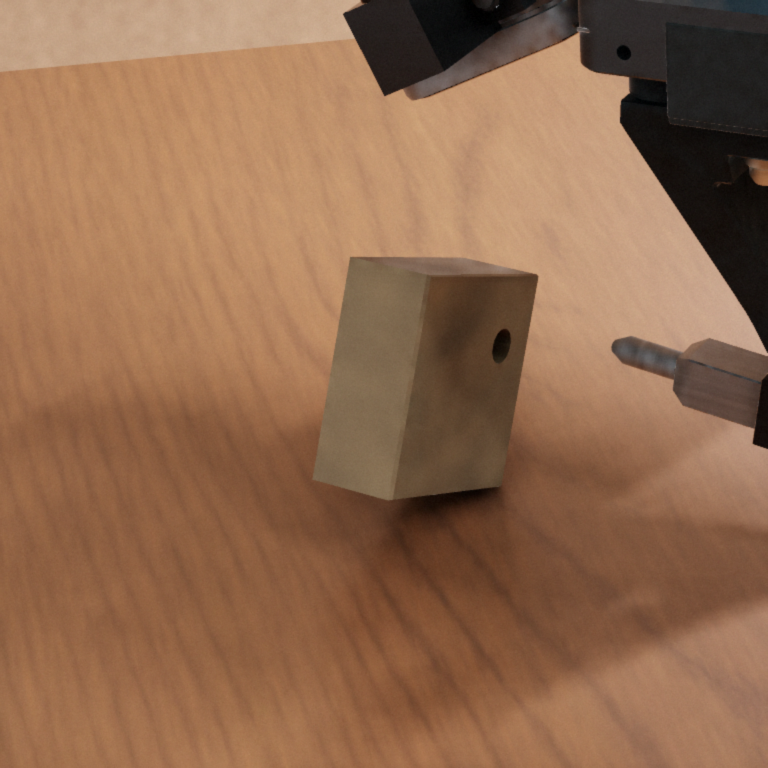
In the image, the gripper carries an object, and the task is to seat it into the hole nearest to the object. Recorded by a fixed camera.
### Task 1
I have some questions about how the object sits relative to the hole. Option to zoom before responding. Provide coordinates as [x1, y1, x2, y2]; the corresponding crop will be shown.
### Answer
[400, 150, 750, 500]
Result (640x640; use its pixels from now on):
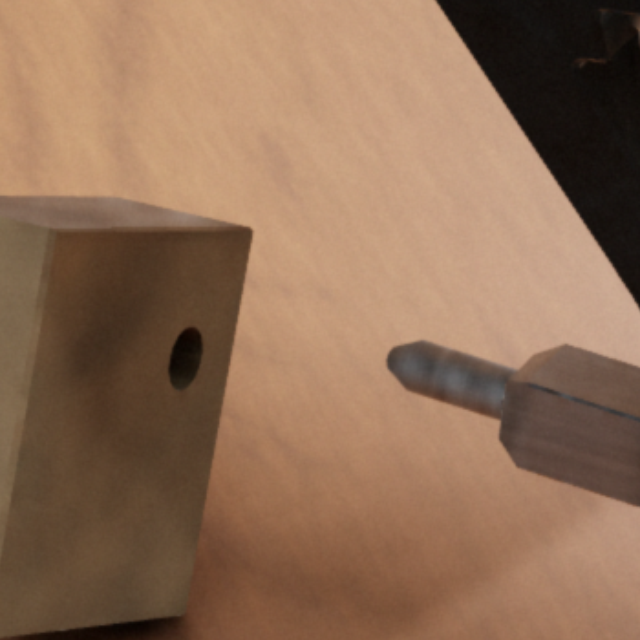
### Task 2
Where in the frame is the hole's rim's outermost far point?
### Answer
[200, 362]
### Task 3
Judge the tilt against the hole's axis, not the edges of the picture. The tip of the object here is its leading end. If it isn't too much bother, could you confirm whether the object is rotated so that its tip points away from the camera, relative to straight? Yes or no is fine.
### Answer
No
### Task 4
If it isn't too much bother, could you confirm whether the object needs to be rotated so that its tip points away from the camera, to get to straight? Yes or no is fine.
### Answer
Yes
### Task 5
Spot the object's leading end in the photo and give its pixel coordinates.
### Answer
[389, 356]
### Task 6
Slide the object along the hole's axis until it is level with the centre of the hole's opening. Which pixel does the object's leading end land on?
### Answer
[203, 312]
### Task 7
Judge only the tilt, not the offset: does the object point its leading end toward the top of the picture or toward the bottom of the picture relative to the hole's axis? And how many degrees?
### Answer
4° up
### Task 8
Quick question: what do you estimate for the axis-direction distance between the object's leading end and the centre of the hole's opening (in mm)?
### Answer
22.1
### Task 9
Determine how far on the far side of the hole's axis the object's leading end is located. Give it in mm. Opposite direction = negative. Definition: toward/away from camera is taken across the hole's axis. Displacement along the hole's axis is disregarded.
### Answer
1.4
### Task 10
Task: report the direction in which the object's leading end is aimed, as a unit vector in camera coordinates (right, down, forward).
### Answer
[-0.88, -0.29, 0.38]
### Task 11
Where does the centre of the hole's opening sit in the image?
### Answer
[185, 358]
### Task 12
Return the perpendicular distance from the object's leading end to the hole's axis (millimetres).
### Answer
5.3
